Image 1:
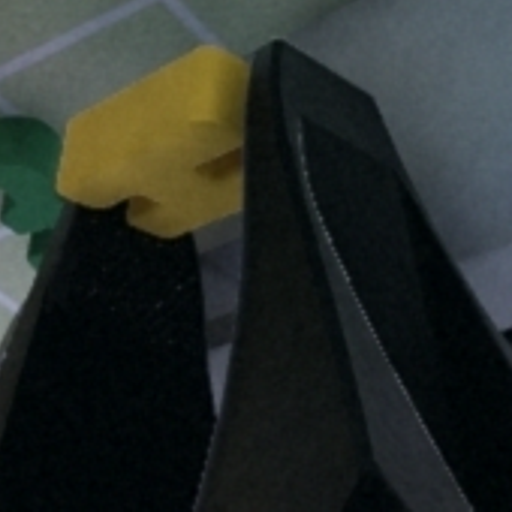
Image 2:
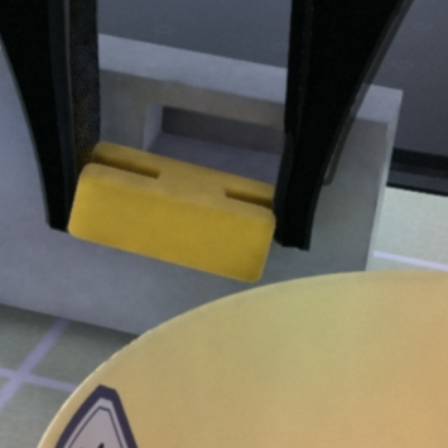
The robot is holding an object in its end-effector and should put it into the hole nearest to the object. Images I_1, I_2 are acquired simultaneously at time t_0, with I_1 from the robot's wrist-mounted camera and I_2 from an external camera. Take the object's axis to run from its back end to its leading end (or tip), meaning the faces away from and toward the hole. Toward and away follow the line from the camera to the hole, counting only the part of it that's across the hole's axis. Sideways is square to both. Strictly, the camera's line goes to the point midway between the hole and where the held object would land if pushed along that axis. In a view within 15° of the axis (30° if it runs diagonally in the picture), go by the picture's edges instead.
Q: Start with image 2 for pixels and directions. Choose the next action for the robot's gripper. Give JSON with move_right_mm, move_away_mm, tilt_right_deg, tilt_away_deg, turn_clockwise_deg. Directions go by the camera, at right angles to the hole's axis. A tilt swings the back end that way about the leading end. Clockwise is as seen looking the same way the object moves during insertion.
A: {"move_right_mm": 3.9, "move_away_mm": -4.5, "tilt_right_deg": -5, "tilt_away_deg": 11, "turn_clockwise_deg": -7}
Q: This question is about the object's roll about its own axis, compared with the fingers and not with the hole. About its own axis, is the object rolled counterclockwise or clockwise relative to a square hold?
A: clockwise
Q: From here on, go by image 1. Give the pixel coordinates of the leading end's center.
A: [244, 174]
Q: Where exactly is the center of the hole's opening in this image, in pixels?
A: [280, 256]
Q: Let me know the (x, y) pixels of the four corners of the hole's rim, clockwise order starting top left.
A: [197, 254], [373, 183], [377, 258], [189, 326]
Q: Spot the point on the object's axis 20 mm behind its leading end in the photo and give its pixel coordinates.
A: [139, 125]
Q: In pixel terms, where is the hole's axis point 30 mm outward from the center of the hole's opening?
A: [153, 152]
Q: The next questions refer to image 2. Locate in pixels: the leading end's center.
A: [182, 190]
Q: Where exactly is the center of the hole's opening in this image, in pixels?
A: [232, 148]
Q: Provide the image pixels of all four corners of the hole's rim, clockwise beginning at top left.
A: [146, 101], [328, 136], [319, 194], [141, 158]
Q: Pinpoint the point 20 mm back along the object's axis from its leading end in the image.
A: [171, 226]
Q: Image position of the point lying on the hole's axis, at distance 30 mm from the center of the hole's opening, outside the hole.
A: [193, 215]
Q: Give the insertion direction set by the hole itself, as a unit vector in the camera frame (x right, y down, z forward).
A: [0.26, -0.42, 0.87]
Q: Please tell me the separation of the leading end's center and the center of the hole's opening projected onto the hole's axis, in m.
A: 0.0161 m
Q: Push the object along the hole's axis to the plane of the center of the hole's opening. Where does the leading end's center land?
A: [204, 155]
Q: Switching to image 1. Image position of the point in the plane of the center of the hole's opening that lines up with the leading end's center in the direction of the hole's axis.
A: [308, 229]
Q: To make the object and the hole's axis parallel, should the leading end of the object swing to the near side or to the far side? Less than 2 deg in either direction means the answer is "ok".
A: ok
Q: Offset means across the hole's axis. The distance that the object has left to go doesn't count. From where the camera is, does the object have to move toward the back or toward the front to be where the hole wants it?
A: back
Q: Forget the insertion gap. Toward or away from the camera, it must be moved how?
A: Away from the camera
